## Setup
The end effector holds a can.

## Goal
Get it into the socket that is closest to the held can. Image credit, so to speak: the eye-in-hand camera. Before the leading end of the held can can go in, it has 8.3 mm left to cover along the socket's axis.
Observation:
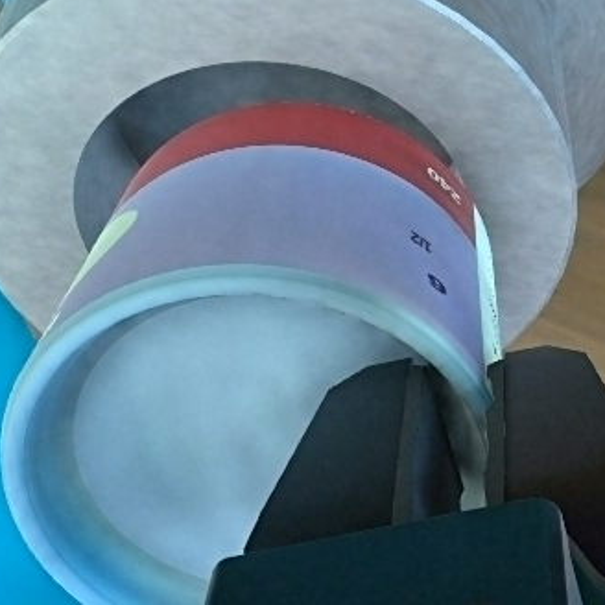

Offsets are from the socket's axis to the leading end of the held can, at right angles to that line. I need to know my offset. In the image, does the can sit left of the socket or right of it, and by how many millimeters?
Right of it, 5.8 mm
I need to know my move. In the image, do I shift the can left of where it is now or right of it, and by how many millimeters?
Left of it, 5.8 mm
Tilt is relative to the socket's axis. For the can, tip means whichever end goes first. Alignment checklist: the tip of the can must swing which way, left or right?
left
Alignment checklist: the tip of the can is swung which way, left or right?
right
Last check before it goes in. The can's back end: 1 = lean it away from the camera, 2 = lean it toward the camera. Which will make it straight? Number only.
1
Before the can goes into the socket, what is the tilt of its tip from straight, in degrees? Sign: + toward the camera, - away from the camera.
-12.3°
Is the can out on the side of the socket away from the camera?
Yes
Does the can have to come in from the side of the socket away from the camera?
Yes
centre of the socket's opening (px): [276, 223]
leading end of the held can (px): [305, 274]
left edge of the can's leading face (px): [111, 246]
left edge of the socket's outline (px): [73, 199]
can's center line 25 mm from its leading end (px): [287, 357]
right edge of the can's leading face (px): [490, 299]
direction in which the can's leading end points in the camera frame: [-0.08, -0.51, 0.86]
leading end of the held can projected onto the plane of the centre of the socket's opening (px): [308, 241]
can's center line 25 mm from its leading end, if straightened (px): [294, 384]
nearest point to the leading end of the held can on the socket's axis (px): [272, 255]
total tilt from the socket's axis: 12.7 deg
